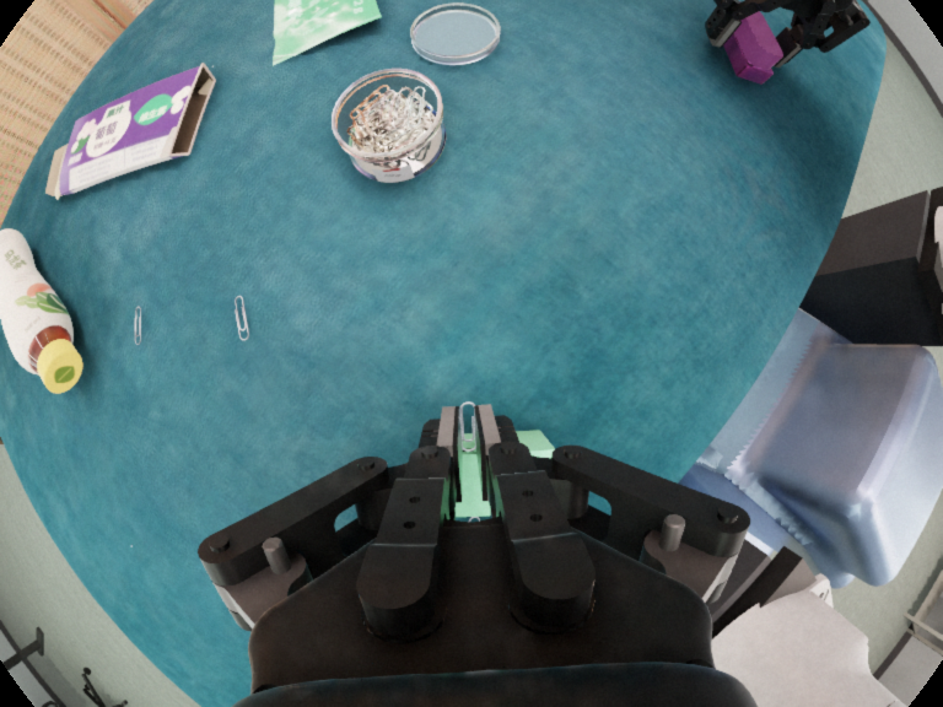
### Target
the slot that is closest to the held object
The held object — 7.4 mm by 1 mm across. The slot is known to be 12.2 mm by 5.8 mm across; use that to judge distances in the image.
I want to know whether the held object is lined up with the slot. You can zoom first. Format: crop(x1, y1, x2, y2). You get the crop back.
crop(400, 380, 530, 510)
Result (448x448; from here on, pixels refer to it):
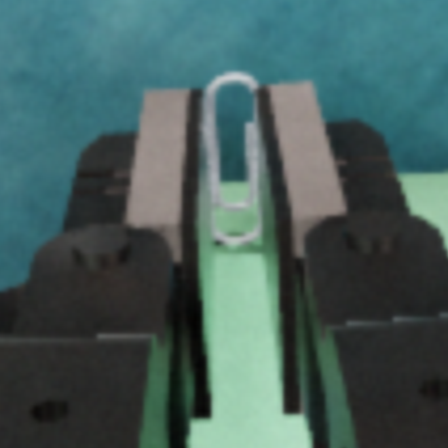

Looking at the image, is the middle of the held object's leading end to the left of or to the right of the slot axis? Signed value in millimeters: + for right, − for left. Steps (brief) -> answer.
Leading end at [237, 243], slot at [250, 239]
Gap along the axis ≈ 1.9 mm
Pushed straight in, it lands at [238, 257]
Its miss has a component of 12.8 px left
Scale that way ≈ 7.75 px/mm
Offset = 12.8 / 7.75 = 1.7 mm
Final answer: -1.7

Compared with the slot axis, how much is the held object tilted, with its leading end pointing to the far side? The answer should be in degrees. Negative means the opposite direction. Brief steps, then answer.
If it were straight, the held object would be seen about 75° from end-on
It's seen about 43° from end-on
Its rear end leans 75 - 43 = 32° to the near side, so its leading end points to the far side
Final answer: 32

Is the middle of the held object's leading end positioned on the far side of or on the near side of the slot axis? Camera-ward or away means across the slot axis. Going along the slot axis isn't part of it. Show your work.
Leading end at [237, 243], slot at [250, 239]
Gap along the axis ≈ 1.9 mm
Pushed straight in, it lands at [238, 257]
Its miss has a component of 17.6 px to the near side
Scale that way ≈ 2.07 px/mm
Offset = 17.6 / 2.07 = 8.5 mm
Final answer: Near side
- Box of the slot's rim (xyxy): [203, 231, 297, 246]
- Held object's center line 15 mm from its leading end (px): [232, 157]
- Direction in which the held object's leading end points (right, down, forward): [0.04, 0.84, 0.54]
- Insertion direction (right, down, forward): [0.04, 1.00, 0.02]
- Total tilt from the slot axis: 32°
